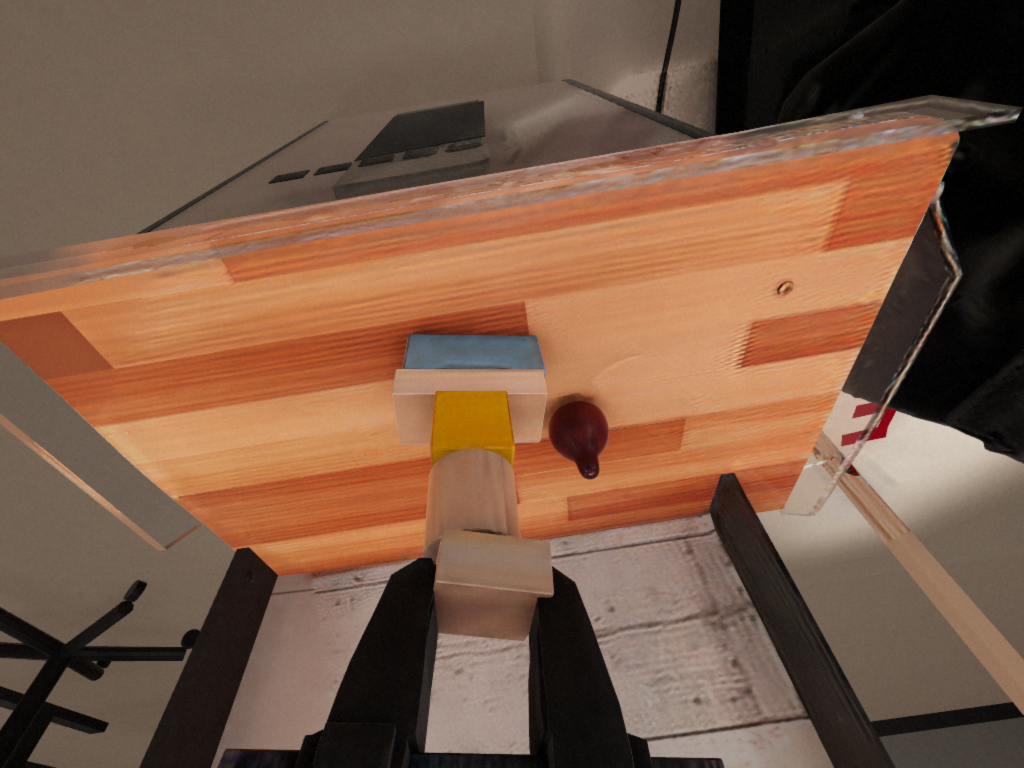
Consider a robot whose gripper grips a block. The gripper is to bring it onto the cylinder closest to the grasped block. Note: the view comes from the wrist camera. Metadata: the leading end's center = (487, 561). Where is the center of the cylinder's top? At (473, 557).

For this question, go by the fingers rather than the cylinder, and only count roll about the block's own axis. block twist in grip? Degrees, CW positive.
+9°

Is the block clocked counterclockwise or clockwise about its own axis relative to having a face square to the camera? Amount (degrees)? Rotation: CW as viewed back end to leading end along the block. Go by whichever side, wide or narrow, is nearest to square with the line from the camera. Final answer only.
clockwise, 9 degrees

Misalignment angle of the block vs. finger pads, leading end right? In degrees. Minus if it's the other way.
0

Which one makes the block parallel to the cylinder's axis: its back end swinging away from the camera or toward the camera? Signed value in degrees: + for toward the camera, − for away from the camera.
0

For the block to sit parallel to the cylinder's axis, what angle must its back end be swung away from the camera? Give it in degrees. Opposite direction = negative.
0

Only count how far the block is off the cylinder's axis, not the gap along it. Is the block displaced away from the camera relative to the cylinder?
No

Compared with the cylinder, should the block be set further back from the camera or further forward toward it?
Further back

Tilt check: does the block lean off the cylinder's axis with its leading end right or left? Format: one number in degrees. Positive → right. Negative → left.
5

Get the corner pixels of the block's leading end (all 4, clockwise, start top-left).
(443, 526), (550, 540), (524, 590), (431, 580)

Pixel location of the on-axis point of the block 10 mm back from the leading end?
(486, 596)

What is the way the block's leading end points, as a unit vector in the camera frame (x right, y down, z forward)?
[0.00, -0.63, 0.78]

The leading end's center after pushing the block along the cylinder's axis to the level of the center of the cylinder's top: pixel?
(487, 553)
